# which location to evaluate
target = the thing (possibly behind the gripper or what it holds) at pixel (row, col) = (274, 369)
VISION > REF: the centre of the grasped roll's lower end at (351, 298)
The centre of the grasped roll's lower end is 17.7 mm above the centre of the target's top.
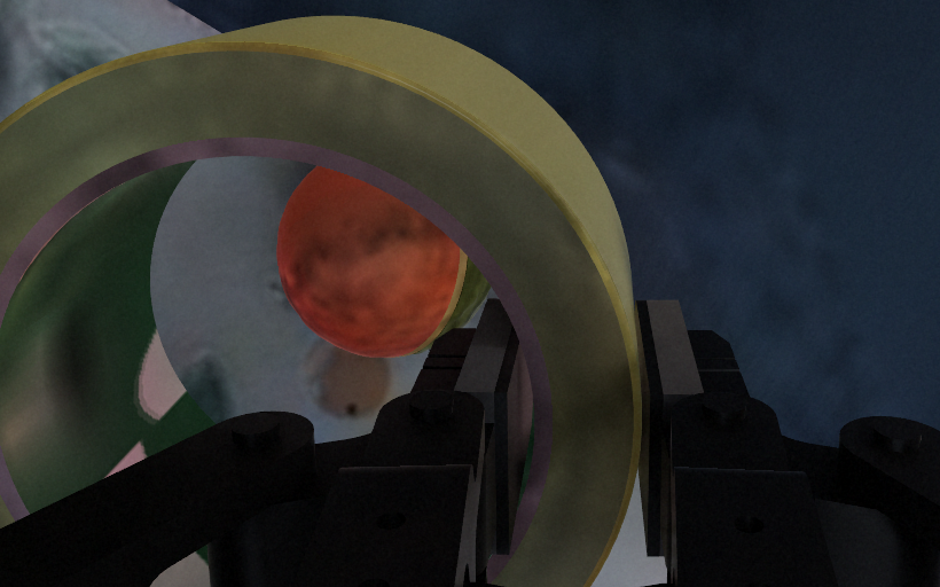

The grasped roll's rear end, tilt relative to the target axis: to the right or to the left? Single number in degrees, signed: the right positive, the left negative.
-3
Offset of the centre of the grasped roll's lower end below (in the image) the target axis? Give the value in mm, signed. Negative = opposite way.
0.0
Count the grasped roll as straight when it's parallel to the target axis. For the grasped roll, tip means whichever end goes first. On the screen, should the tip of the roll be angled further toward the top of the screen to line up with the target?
No
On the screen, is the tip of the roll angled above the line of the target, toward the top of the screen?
Yes
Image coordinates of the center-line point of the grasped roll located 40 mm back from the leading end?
(281, 396)
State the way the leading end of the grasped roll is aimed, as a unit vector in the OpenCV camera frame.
[0.01, -0.22, 0.98]
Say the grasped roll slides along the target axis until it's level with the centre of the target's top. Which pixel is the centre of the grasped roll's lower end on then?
(369, 274)
